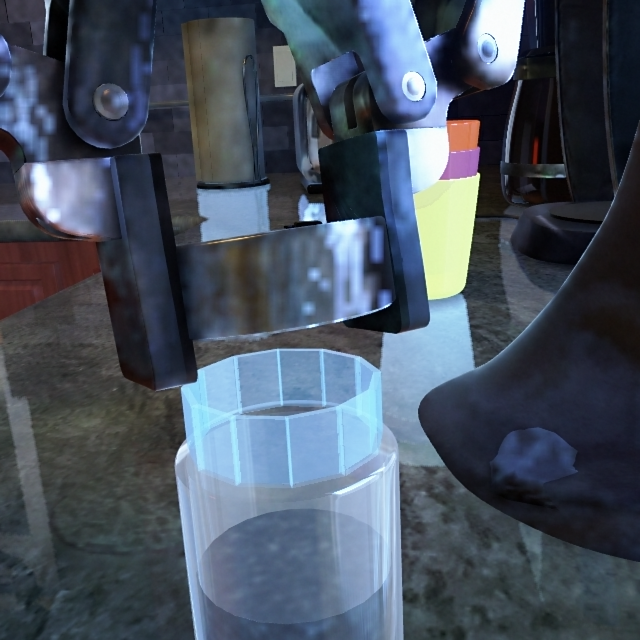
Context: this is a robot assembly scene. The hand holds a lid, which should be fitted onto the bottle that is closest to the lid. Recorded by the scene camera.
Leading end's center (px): [278, 317]
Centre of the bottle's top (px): [281, 379]
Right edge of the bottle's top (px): [379, 372]
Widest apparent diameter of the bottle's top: 199 px
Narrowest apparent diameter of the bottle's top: 70 px
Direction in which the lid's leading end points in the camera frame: [0.15, 0.98, 0.12]
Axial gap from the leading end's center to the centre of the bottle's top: 11.9 mm
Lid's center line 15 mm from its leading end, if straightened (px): [272, 235]
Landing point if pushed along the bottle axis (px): [283, 379]

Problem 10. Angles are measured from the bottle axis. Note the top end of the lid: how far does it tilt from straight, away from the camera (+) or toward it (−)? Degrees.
9°

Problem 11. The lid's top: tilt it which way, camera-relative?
Toward the camera.
